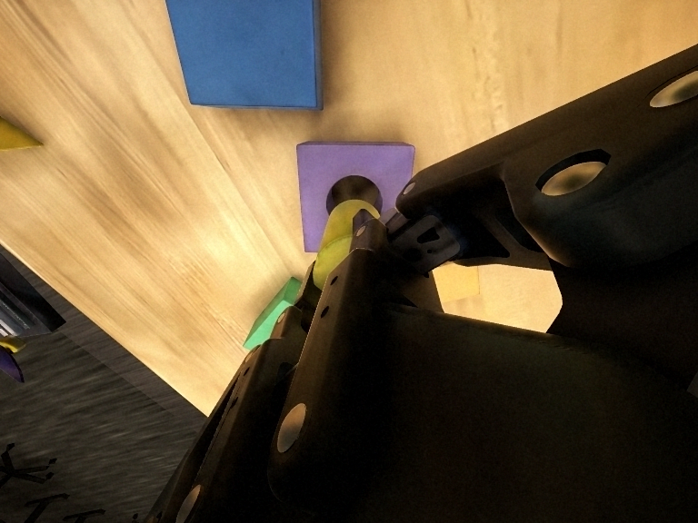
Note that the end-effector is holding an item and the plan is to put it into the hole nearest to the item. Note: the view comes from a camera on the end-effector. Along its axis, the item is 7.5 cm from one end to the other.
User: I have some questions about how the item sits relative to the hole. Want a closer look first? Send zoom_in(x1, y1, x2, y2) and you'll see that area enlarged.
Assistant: zoom_in(300, 140, 450, 290)
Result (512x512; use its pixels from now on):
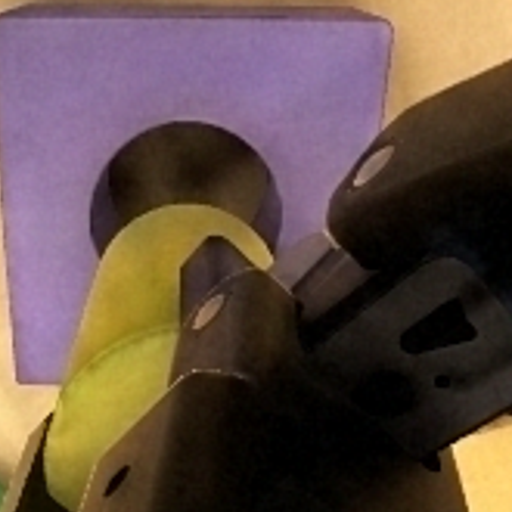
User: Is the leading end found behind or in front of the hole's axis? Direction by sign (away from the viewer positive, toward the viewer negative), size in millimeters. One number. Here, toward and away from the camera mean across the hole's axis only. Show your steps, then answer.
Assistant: Leading end at (186, 296), hole at (186, 221)
Gap along the axis ≈ 5.6 mm
Pushed straight in, it lands at (186, 287)
Its miss has a component of 65.8 px away from the viewer
Scale that way ≈ 4.65 px/mm
Offset = 65.8 / 4.65 = 14.2 mm
=> 14.2
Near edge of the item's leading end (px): (184, 202)
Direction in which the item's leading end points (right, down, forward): [0.02, -0.42, 0.91]
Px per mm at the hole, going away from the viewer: 4.8
